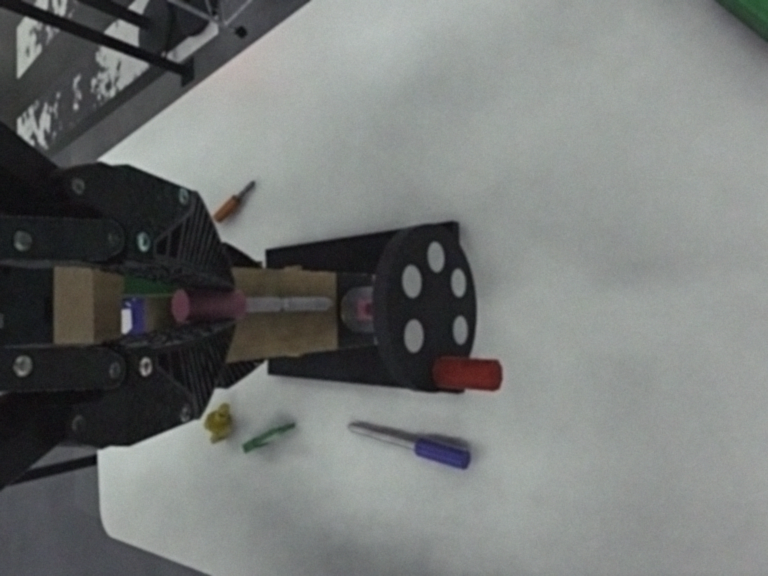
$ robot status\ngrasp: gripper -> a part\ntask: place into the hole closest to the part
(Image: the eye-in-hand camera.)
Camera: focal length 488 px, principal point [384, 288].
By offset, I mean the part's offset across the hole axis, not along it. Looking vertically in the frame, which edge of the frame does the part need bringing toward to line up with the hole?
The bottom edge
